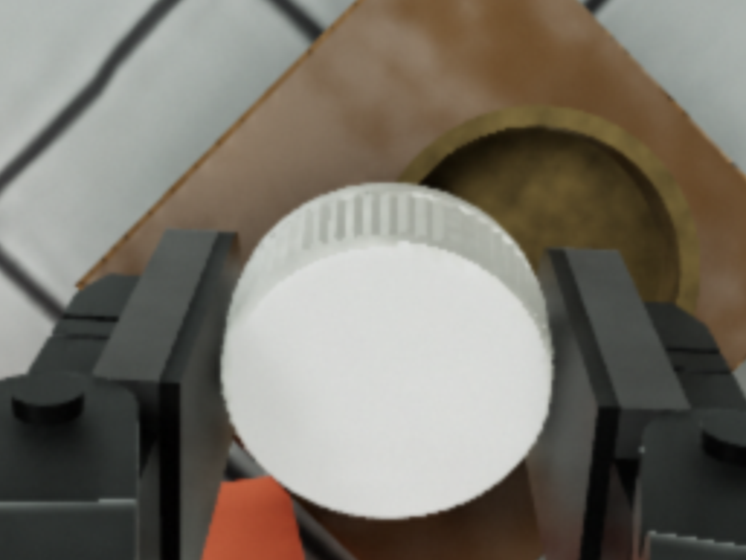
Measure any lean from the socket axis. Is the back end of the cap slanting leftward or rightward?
It slants leftward.

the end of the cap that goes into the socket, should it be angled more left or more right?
left

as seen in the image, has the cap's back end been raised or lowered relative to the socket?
it's been lowered.

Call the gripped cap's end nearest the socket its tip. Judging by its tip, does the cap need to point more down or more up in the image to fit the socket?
down

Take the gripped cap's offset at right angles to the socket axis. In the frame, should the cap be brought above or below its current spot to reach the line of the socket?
Above

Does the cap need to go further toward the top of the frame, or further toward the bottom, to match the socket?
Further toward the top

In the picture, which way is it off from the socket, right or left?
left

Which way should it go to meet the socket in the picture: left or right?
Right

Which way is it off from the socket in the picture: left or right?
Left
